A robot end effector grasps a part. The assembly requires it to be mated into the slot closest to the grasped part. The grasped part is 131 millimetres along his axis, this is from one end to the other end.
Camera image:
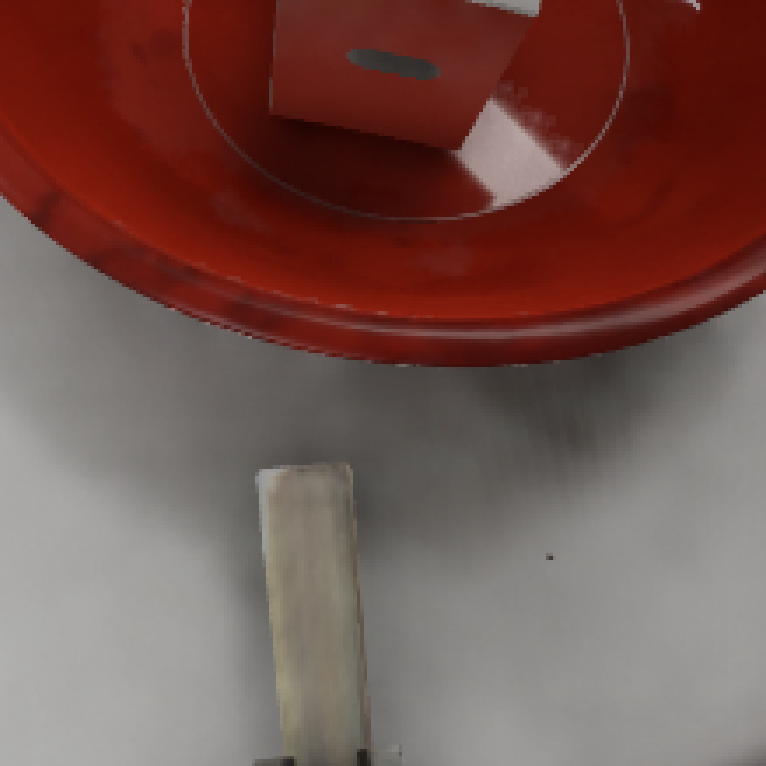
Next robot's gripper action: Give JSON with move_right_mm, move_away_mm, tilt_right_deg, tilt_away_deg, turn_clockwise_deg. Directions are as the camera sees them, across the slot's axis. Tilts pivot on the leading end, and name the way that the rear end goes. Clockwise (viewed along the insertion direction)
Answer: {"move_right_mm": 2.5, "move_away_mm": -1.7, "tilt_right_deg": -14, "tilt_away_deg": 0, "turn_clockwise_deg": 0}
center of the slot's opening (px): [393, 64]
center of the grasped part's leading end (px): [303, 465]
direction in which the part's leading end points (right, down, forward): [-0.09, -1.00, -0.04]
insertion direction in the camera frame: [0.16, -0.99, -0.02]
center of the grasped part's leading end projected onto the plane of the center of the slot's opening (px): [377, 66]
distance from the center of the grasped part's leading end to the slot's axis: 3 mm
